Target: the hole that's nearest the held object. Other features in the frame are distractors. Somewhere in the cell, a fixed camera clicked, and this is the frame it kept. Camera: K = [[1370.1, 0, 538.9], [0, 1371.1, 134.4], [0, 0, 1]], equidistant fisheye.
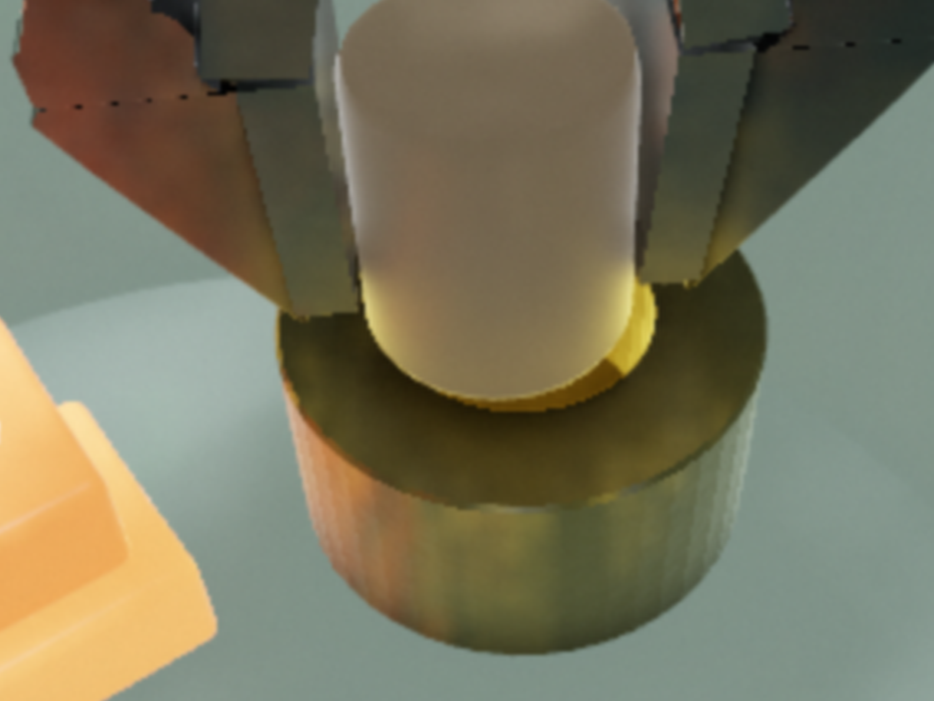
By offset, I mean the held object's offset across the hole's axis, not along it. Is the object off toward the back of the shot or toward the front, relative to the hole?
Toward the front

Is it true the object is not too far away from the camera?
Yes

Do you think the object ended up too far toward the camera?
Yes

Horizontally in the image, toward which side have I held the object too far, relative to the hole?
The left.

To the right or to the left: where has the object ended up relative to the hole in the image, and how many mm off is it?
To the left, 2 mm
